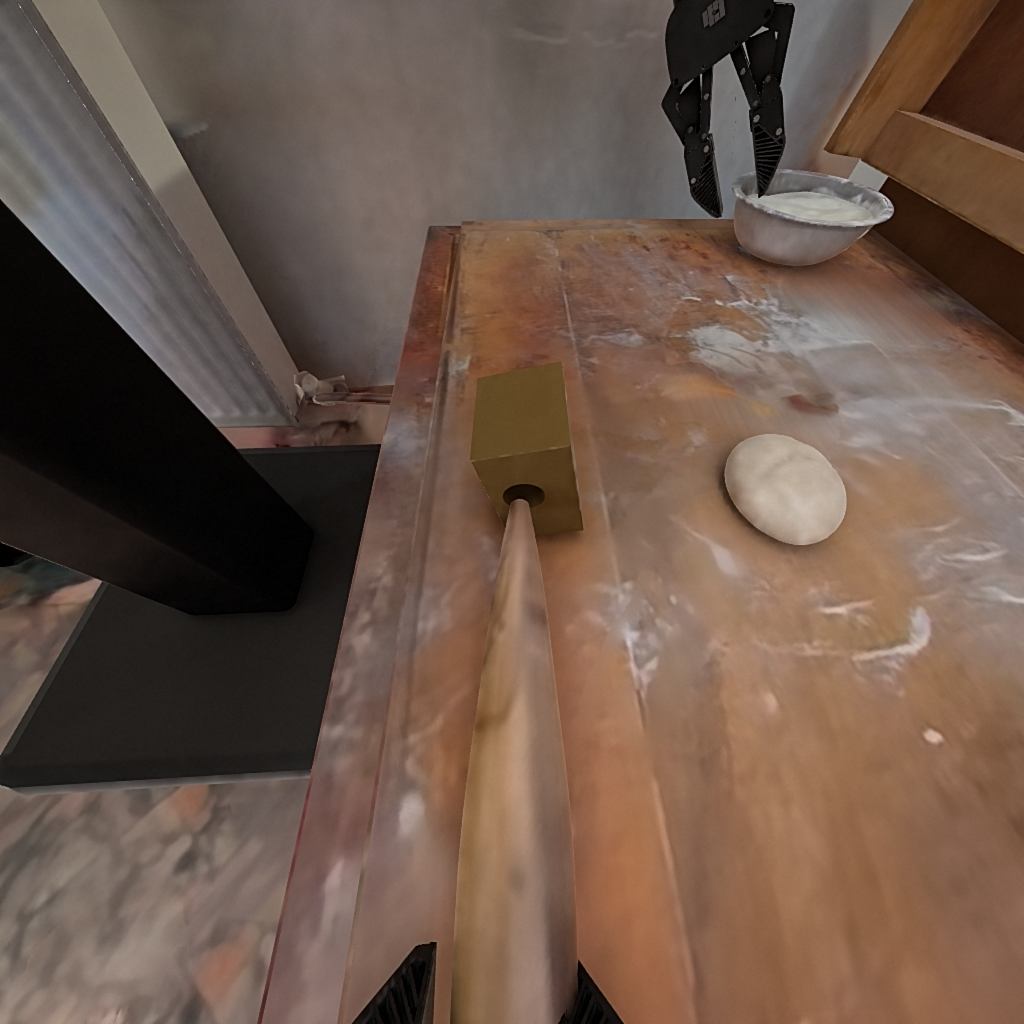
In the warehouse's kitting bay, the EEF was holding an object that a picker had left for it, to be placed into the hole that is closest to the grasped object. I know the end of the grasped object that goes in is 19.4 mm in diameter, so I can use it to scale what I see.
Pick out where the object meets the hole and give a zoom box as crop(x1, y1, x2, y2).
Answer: crop(450, 470, 650, 670)
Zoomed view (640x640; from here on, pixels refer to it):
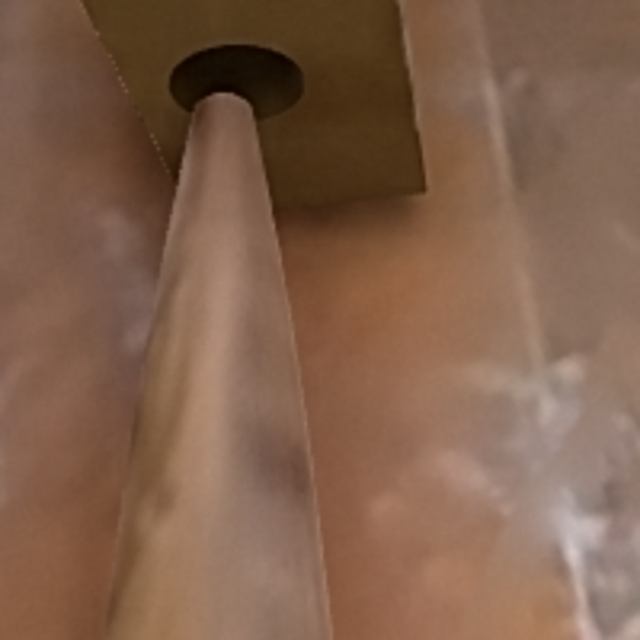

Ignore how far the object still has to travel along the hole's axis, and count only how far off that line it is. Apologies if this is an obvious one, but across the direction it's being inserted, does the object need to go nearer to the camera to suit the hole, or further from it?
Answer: further

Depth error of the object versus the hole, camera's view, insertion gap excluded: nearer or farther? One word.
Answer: nearer

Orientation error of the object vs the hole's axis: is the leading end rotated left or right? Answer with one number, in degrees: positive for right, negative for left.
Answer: +1
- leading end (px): (223, 99)
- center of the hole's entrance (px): (236, 85)
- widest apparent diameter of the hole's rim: 137 px
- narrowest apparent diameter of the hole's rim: 78 px
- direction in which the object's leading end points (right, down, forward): [0.02, -0.84, 0.54]
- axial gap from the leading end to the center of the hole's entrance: 4.0 mm
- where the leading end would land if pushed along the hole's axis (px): (223, 77)
